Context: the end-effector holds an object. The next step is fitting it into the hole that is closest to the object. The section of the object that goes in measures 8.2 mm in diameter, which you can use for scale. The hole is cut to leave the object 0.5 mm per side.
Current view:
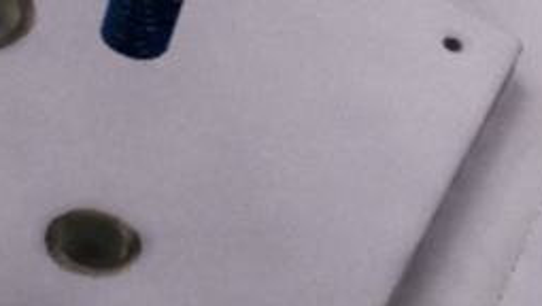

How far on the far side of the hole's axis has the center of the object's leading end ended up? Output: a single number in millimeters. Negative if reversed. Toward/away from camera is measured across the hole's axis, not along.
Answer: 2

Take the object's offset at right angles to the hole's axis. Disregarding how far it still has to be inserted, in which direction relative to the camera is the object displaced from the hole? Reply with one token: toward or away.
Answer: away

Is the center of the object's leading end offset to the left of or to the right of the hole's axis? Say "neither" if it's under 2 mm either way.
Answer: neither

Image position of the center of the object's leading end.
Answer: (134, 38)

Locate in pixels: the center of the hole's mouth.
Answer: (93, 242)

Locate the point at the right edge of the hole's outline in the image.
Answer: (128, 249)

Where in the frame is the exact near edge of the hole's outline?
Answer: (88, 267)

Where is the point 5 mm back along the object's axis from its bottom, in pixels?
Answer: (144, 7)

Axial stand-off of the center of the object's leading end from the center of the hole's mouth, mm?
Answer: 37 mm
